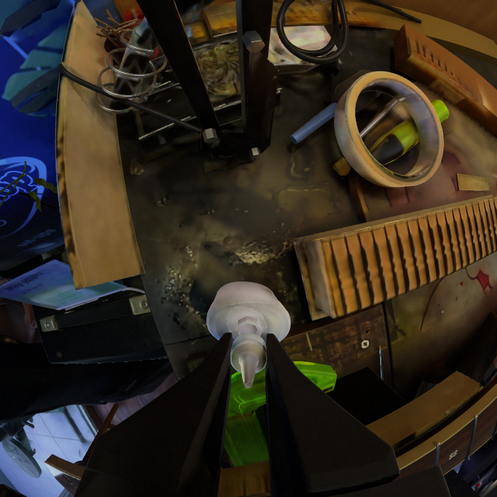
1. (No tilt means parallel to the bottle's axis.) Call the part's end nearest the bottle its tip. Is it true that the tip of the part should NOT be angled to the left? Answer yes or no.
no

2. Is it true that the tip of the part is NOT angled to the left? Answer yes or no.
yes

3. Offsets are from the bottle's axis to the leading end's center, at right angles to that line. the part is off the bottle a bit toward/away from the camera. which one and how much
away, 7.6 mm

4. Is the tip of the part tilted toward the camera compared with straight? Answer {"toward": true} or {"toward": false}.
{"toward": false}

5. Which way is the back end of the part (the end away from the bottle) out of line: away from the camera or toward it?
Toward it
